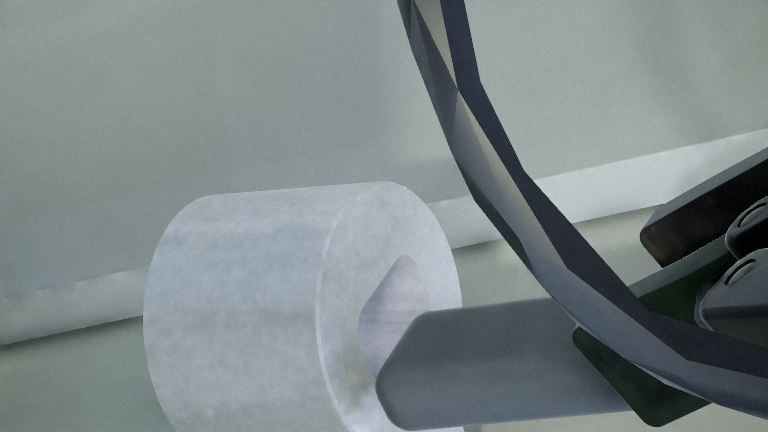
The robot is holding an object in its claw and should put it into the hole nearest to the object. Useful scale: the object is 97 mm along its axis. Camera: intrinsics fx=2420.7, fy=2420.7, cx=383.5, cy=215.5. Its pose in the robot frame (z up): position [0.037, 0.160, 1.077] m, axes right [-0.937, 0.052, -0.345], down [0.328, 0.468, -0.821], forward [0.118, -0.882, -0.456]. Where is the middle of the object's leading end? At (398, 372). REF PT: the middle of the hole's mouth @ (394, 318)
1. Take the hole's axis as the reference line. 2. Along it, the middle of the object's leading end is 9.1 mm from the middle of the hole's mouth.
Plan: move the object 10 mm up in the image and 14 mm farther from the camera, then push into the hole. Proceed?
Not yet. Swing the object's back end 3.7° down in the image, pivoting on its leading end. Then make that move, and guide it straight in.
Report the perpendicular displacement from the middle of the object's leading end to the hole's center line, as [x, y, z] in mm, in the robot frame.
[-8.3, -15.0, -0.1]
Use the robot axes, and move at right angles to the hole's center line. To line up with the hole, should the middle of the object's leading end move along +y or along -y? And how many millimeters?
15 mm -y
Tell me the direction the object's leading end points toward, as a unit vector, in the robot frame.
[0.88, -0.47, -0.07]
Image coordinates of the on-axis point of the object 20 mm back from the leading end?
(493, 362)
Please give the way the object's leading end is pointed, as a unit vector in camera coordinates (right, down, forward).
[-0.83, 0.13, 0.55]
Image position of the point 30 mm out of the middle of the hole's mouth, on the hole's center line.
(535, 312)
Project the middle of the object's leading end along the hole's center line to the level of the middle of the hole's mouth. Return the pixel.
(356, 374)
